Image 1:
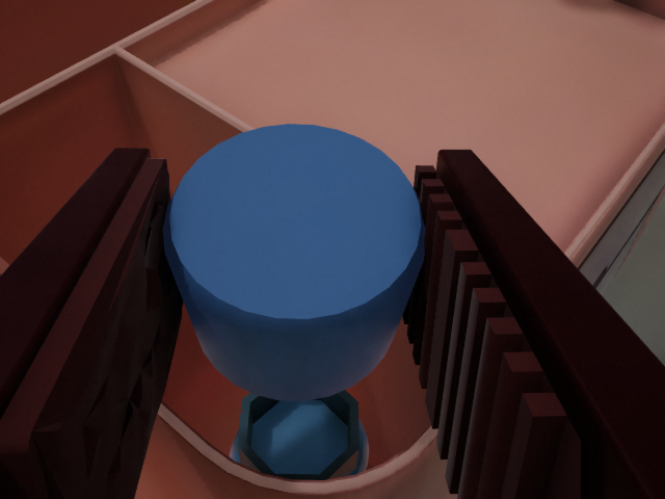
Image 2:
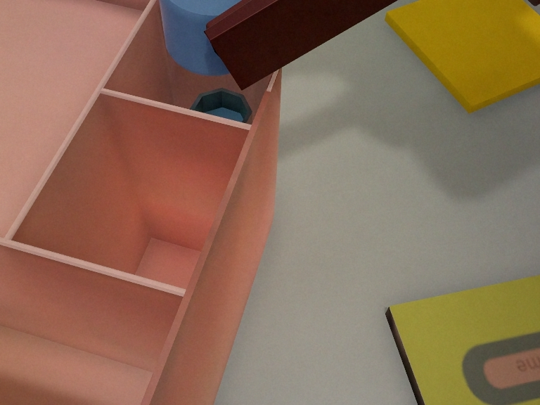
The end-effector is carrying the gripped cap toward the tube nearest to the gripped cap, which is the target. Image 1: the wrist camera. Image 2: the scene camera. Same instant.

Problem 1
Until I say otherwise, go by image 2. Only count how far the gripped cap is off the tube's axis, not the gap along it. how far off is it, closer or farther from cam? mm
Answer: closer, 0.8 mm
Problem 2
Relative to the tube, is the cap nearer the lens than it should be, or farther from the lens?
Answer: Nearer
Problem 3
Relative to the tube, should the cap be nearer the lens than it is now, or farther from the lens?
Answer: Farther
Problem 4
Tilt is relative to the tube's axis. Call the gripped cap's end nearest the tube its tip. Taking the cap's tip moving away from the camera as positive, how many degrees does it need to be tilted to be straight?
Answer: 2°
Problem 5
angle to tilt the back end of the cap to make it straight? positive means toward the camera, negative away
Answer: +2°
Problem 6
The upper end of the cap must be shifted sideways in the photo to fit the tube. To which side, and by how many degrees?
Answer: Left, 3°
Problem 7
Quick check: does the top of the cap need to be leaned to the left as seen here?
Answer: Yes.
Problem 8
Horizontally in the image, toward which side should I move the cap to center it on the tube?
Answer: The right.
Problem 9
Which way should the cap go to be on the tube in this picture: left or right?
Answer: right
